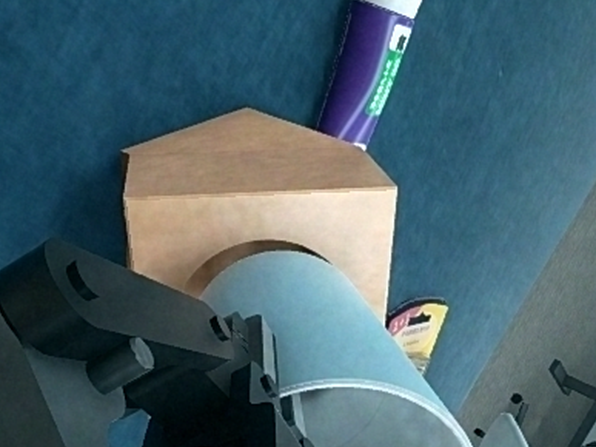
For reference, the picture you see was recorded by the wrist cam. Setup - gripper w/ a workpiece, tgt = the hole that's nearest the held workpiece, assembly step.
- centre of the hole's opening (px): (264, 326)
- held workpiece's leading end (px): (277, 332)
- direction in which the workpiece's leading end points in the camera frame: [-0.12, -0.53, 0.84]
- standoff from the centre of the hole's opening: 1.35 cm
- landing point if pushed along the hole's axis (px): (273, 316)

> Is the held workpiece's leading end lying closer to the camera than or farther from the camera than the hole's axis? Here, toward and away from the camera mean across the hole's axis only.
closer

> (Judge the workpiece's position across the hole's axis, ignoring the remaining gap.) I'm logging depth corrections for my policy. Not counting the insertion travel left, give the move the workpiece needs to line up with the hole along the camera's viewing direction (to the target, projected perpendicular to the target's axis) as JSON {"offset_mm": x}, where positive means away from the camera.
{"offset_mm": 3.5}
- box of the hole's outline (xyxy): [173, 239, 354, 402]
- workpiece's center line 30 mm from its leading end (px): (288, 373)

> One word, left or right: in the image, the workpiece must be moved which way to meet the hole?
left

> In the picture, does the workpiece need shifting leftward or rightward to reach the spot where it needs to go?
It needs shifting leftward.
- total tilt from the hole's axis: 1°
